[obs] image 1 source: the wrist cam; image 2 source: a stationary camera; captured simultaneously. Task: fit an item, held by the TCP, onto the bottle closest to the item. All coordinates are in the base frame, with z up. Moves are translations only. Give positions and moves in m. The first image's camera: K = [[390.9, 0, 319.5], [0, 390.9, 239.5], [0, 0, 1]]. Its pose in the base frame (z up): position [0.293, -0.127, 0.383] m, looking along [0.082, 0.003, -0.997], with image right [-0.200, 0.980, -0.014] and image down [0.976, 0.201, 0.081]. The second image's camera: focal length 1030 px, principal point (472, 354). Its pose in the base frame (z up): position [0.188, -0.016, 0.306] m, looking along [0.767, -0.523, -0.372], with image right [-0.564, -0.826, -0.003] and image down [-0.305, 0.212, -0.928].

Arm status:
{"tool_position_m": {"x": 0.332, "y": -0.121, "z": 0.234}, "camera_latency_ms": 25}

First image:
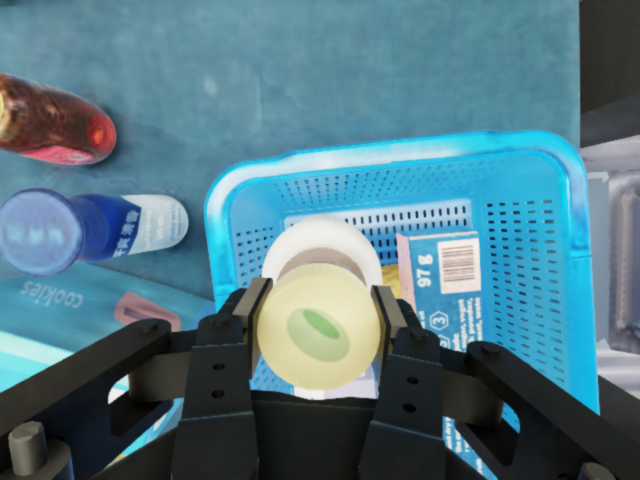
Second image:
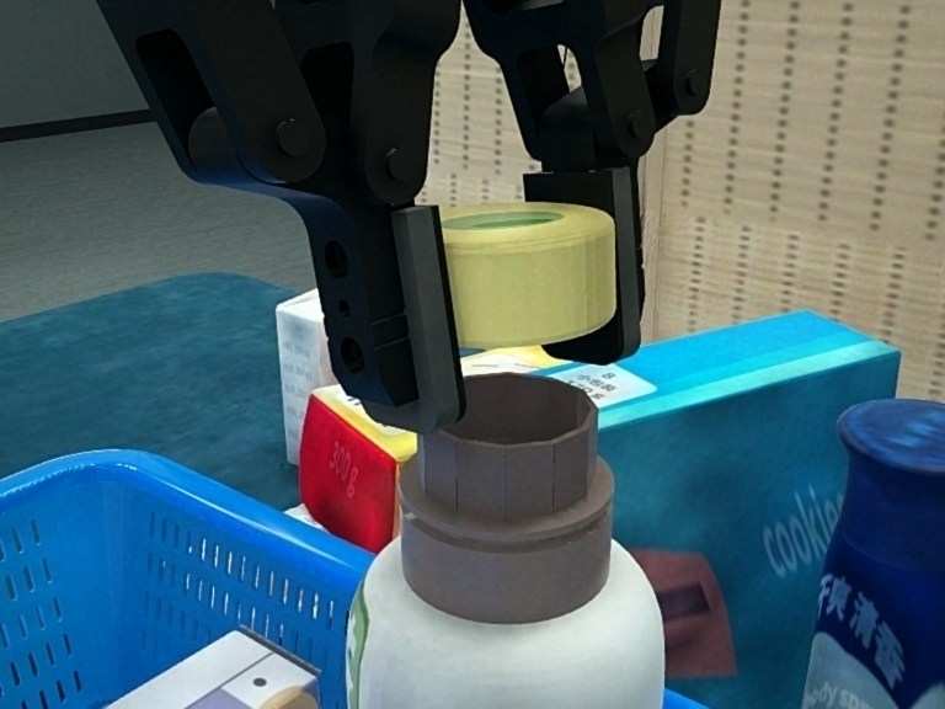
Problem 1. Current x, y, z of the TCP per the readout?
{"x": 0.332, "y": -0.121, "z": 0.234}

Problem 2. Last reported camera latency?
25 ms

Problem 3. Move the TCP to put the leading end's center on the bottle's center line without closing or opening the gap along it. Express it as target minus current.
{"x": -0.001, "y": 0.000, "z": 0.000}

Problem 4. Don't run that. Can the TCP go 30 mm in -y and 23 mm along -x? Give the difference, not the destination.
{"x": -0.023, "y": -0.030, "z": 0.000}
